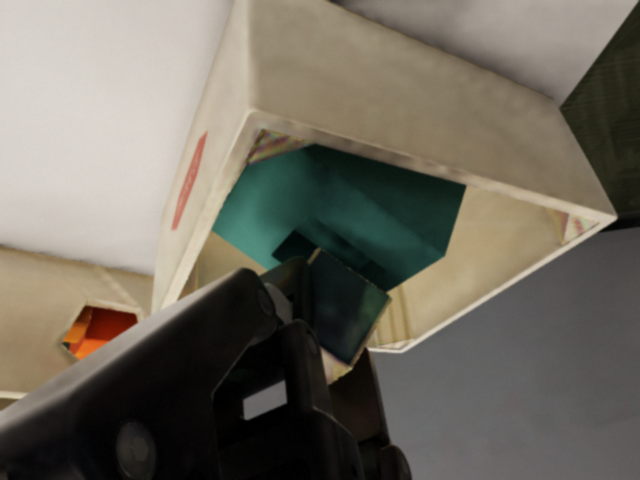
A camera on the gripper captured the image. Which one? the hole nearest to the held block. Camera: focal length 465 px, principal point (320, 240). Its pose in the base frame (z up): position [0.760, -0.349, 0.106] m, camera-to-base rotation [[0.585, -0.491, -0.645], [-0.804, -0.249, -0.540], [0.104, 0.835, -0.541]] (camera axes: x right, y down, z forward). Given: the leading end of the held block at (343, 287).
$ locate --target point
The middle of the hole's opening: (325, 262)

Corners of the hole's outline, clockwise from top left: (308, 212), (387, 271), (338, 304), (270, 255)
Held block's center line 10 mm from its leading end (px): (328, 310)
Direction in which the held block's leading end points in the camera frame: [0.52, -0.69, 0.50]
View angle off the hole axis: 53°
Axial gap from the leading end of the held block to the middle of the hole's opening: 4.8 mm
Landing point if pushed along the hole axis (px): (348, 277)

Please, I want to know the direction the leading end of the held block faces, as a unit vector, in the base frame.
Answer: [0.32, -0.51, -0.80]

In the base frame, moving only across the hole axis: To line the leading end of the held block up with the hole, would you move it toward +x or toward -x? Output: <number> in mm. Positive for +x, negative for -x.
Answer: -1.6

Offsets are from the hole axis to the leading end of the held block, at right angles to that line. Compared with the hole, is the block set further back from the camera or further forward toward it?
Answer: Further back

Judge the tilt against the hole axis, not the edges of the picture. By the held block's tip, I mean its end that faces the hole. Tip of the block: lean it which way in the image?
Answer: Left

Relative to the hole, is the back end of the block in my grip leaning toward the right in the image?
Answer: No

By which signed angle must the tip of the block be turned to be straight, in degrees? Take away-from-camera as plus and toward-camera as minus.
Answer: +8°

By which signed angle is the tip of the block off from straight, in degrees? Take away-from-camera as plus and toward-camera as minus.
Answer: -8°

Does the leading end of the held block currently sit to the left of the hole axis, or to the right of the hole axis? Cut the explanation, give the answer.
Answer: Right

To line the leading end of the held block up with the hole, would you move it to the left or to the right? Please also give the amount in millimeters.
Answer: 9.5 mm left

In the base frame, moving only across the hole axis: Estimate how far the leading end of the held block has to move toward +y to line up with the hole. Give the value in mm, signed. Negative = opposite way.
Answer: 8.2

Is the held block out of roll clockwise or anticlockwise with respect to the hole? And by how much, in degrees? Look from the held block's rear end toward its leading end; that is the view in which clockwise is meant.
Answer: 11° anticlockwise
